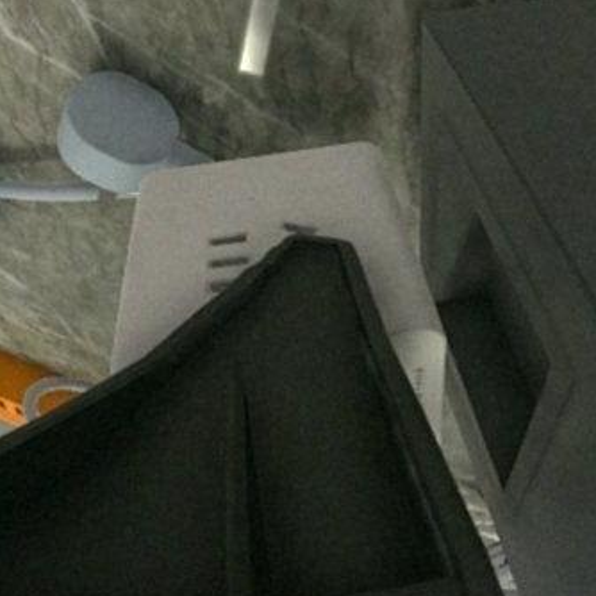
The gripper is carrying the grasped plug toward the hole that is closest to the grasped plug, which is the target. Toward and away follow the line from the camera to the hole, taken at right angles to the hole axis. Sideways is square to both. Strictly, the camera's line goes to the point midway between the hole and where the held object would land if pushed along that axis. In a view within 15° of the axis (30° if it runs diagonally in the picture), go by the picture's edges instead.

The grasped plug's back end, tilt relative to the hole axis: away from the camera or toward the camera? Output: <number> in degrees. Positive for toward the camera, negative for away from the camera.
-1
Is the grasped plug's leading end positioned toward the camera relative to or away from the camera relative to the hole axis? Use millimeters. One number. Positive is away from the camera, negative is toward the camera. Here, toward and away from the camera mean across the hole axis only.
8
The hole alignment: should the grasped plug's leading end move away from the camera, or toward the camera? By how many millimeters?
toward, 8 mm
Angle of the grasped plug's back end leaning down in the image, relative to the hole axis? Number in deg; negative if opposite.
-2
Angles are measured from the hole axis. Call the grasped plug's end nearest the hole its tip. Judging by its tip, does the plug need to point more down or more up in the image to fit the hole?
up
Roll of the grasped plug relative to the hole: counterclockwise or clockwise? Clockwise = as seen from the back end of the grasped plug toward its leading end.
counterclockwise
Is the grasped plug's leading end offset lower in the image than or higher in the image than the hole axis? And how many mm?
higher, 7 mm
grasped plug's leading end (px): (411, 310)
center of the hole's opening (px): (475, 326)
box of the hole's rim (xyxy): [432, 137, 551, 492]
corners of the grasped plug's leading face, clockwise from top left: (381, 142), (448, 330), (440, 471), (390, 297)
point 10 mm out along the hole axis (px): (432, 337)
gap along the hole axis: 12 mm
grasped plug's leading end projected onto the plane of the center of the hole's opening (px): (460, 298)
